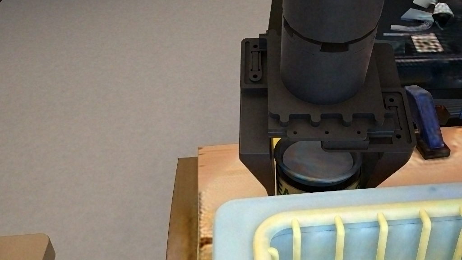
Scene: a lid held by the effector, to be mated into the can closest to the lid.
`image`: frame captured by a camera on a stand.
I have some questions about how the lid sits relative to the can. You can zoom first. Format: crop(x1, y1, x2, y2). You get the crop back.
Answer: crop(250, 90, 410, 250)
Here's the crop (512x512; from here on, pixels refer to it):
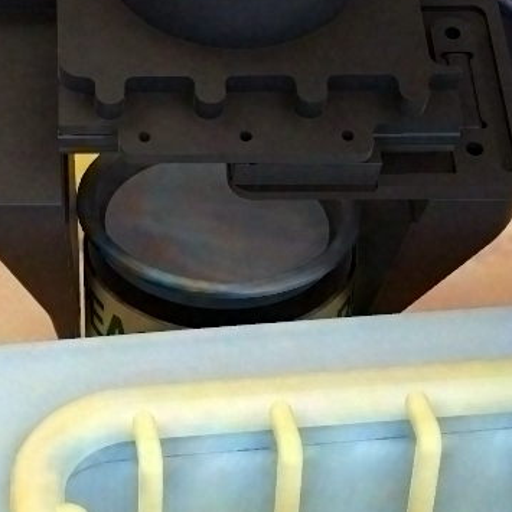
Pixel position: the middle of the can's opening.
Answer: (218, 241)
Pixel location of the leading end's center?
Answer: (215, 228)
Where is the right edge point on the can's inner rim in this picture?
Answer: (352, 248)
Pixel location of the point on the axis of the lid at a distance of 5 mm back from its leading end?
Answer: (216, 211)
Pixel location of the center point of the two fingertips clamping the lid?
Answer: (206, 346)
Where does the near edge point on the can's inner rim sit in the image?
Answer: (215, 330)
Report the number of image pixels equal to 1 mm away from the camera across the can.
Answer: 2.7
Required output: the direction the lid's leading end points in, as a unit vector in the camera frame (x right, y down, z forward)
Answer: [0.05, 0.81, 0.58]
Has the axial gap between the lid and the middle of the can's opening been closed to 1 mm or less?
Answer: yes
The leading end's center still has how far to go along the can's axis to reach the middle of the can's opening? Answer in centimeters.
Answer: 0.07 cm
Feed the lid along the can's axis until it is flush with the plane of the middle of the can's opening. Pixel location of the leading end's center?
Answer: (215, 230)
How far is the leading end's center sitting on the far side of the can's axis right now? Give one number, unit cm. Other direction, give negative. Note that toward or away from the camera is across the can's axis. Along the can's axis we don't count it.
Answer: +0.42
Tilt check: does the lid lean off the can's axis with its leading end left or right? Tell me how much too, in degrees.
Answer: 1 deg left
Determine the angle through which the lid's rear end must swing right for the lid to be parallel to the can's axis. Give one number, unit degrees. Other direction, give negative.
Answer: -1
